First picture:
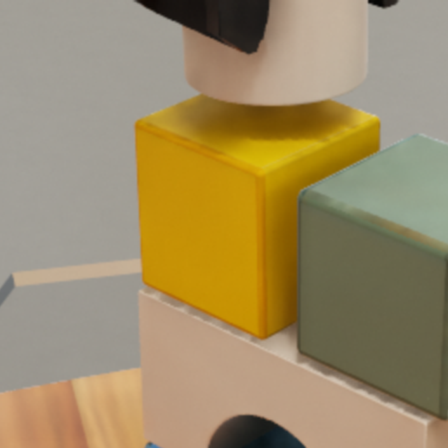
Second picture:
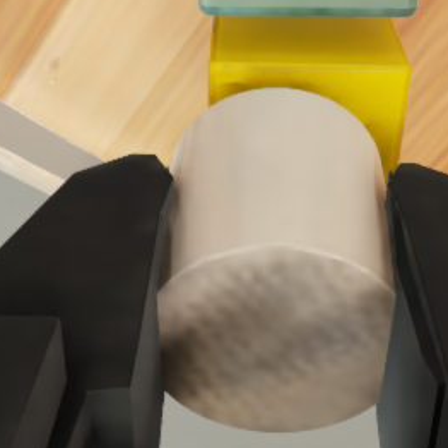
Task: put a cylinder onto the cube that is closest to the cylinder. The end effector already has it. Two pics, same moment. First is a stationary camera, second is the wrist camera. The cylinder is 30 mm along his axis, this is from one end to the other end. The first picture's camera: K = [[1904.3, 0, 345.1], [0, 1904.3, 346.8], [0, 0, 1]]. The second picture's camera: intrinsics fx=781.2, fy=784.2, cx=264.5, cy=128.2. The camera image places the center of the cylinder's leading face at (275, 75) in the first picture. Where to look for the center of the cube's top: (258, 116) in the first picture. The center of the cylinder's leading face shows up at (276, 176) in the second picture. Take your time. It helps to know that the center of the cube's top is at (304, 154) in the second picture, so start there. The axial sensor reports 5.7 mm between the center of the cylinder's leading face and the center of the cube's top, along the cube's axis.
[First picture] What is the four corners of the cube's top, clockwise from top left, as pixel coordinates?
(130, 117), (256, 68), (384, 115), (260, 170)

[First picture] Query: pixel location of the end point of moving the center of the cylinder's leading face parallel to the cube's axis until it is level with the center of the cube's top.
(276, 108)

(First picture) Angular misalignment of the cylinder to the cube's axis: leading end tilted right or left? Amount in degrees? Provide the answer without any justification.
Right, 1°

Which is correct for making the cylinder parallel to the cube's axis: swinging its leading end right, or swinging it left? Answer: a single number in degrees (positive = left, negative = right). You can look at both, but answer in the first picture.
1

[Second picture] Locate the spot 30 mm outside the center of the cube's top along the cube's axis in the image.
(319, 302)

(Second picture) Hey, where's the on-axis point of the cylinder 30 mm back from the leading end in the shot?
(276, 349)

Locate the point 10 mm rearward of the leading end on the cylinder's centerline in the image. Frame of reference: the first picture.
(274, 13)

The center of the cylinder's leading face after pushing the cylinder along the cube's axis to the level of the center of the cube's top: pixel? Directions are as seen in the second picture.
(275, 154)

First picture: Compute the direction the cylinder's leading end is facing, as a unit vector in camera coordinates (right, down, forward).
[0.00, 0.89, 0.46]

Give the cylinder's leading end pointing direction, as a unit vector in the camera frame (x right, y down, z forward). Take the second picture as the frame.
[0.01, -0.55, 0.84]

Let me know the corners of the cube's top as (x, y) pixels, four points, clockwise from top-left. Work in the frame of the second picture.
(205, 62), (415, 68), (390, 234), (205, 230)

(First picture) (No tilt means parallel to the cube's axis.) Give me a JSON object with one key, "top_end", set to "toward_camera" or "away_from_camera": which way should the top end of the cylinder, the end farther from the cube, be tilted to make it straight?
{"top_end": "toward_camera"}

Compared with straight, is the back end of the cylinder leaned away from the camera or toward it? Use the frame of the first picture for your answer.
Away from the camera

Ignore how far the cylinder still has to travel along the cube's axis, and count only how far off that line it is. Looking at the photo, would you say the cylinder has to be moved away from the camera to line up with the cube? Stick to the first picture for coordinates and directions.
No

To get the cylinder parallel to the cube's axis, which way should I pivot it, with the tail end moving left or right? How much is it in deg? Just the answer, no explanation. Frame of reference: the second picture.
Right, 1°
